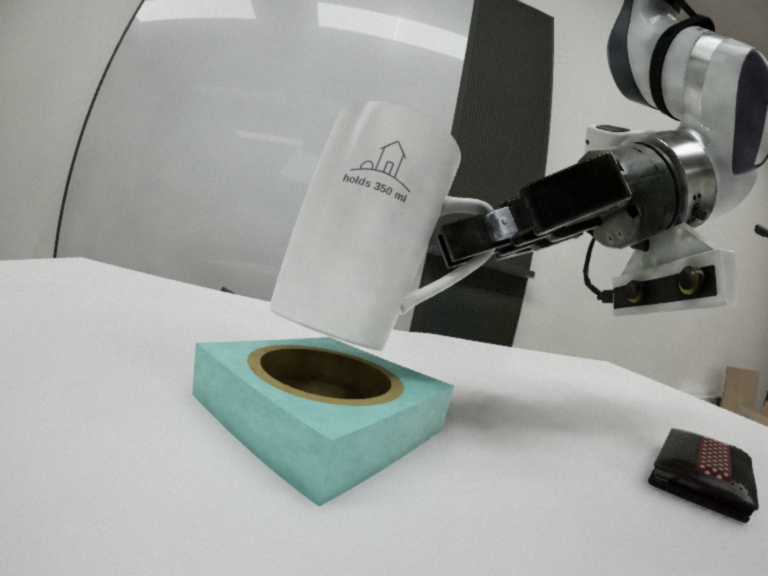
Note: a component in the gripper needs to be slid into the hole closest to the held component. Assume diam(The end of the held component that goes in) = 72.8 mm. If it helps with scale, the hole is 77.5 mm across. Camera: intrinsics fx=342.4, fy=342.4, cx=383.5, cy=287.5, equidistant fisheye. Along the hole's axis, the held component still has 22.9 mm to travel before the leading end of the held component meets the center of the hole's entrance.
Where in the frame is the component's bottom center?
[325, 330]
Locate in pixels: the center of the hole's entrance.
[326, 370]
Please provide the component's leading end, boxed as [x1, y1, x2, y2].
[268, 309, 383, 351]
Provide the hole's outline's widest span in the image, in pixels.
133 px
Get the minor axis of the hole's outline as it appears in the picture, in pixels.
44 px
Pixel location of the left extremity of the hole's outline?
[261, 356]
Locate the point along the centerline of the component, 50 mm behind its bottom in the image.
[355, 249]
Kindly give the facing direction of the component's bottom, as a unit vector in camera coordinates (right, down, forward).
[-0.33, 0.94, -0.11]
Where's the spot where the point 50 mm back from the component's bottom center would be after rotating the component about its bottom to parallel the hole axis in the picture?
[343, 244]
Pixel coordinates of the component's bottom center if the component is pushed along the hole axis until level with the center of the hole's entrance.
[318, 367]
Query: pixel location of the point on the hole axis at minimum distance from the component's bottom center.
[333, 333]
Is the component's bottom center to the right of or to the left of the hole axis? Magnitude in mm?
Left, 5 mm
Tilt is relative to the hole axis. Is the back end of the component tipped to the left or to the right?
right
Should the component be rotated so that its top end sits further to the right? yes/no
no
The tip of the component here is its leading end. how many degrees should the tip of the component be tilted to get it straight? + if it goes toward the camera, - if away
-9°
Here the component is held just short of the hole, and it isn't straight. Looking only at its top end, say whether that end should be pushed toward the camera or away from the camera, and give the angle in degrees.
Toward the camera, 9°
